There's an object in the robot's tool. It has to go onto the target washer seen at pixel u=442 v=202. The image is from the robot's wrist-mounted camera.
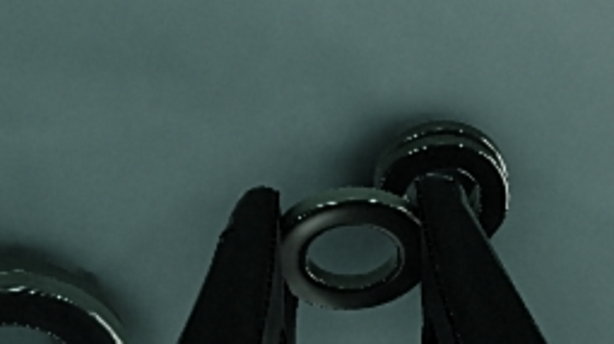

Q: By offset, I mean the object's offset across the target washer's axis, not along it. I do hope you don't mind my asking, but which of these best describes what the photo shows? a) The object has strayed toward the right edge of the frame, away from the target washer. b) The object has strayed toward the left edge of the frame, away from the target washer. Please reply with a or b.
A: b
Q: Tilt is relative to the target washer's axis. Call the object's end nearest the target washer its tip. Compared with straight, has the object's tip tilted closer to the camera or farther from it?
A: Closer to the camera.
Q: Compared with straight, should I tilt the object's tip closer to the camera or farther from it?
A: Farther from the camera.
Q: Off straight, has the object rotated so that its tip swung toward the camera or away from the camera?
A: Toward the camera
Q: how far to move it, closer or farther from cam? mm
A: farther, 10.0 mm
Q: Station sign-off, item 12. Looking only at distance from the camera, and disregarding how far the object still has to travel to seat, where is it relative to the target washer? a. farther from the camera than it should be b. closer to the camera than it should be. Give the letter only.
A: b
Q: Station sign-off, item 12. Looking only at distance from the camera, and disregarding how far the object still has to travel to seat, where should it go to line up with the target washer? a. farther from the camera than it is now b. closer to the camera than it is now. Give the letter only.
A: a
